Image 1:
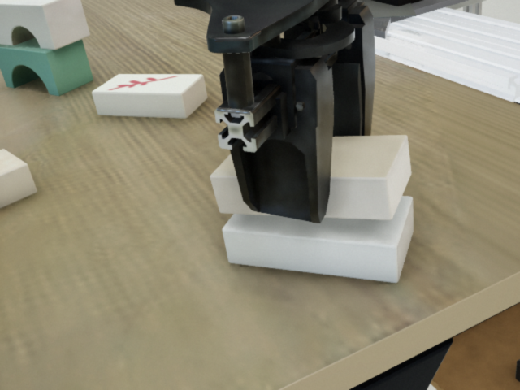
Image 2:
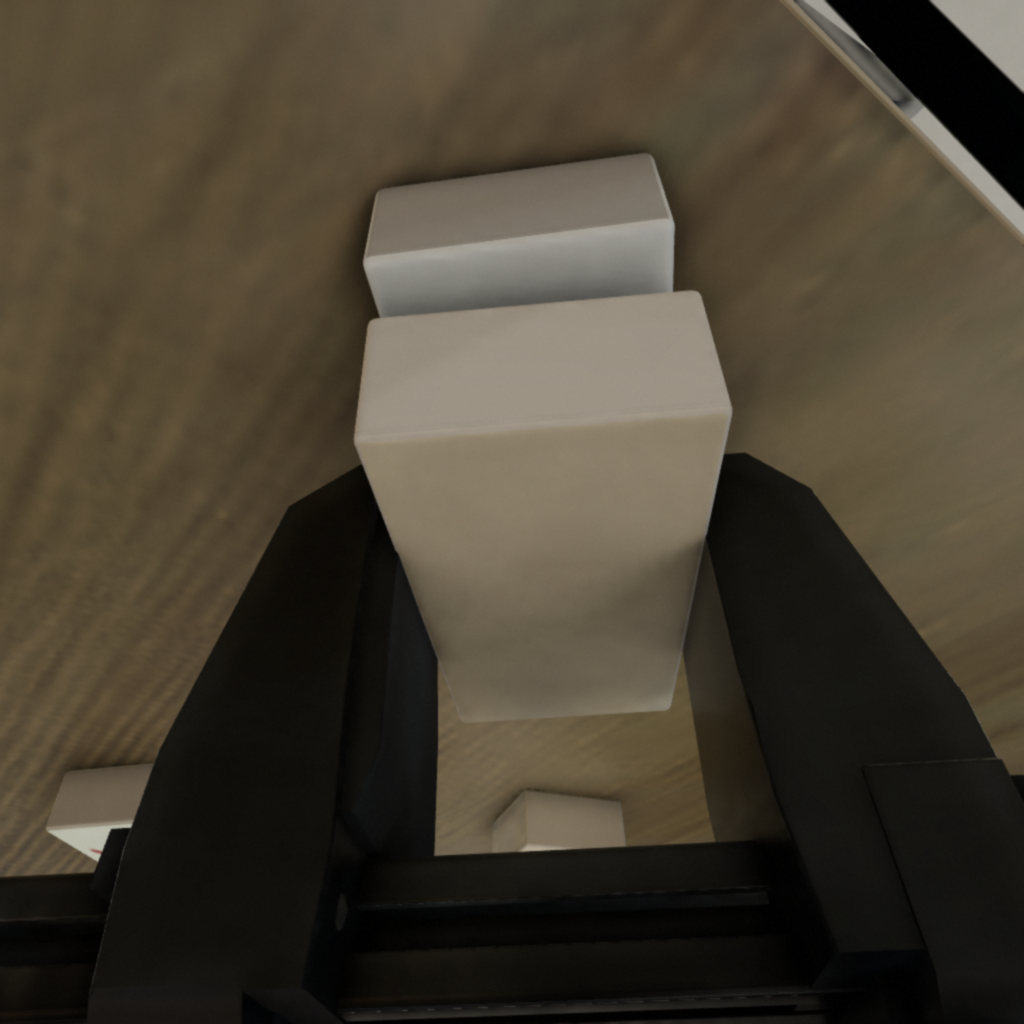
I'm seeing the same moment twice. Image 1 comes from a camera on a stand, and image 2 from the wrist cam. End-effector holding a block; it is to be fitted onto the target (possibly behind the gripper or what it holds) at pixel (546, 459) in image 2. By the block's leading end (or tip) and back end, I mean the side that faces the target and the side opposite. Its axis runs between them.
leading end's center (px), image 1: (314, 194)
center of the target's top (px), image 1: (317, 212)

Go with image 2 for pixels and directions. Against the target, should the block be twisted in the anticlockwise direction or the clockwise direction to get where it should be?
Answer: anticlockwise
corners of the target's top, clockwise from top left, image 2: (357, 259), (678, 214), (667, 586), (468, 606)
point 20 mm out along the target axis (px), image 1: (312, 160)
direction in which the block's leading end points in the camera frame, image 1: [0.21, 0.86, 0.46]
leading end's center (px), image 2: (548, 504)

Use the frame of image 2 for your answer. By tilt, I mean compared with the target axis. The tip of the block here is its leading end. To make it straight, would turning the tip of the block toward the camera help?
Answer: No

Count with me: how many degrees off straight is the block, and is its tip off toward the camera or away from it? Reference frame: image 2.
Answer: 5 degrees, toward the camera.

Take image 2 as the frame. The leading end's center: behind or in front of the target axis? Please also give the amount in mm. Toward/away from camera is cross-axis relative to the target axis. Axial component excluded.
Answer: 0.5 mm behind

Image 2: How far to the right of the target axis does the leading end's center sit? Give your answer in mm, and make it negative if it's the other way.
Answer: -0.3
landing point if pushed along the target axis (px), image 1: (316, 211)
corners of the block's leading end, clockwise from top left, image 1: (253, 172), (412, 174), (392, 221), (218, 214)
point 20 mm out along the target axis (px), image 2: (557, 592)
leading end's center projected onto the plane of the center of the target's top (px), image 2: (545, 462)
